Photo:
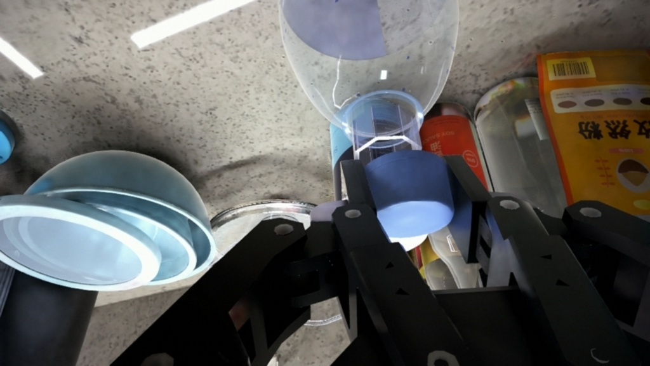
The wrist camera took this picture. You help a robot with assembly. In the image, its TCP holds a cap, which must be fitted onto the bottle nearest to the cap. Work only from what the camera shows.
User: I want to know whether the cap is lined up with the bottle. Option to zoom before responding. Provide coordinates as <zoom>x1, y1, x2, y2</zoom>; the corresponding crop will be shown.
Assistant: <zoom>310, 110, 460, 260</zoom>
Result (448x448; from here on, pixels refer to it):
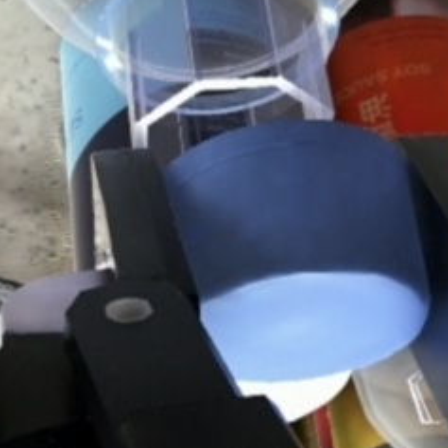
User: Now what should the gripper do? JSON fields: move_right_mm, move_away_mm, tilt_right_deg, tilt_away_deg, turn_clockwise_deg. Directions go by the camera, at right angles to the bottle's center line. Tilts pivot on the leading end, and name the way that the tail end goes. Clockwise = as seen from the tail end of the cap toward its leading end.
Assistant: {"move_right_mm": -4.3, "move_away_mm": -3.6, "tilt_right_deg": 0, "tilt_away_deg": -5, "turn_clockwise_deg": 0}
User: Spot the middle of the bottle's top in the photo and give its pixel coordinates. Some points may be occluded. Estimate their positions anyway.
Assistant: (232, 143)
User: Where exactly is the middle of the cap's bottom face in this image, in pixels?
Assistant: (276, 190)
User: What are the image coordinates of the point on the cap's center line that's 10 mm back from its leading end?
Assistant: (288, 265)
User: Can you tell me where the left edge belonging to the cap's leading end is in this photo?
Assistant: (150, 209)
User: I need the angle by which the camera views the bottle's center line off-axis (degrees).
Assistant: 52
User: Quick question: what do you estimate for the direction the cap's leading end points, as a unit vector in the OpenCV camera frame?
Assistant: [-0.05, -0.86, 0.51]
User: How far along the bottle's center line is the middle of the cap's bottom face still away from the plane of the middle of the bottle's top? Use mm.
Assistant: 5 mm
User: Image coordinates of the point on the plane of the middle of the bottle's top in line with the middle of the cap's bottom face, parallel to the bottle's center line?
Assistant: (271, 155)
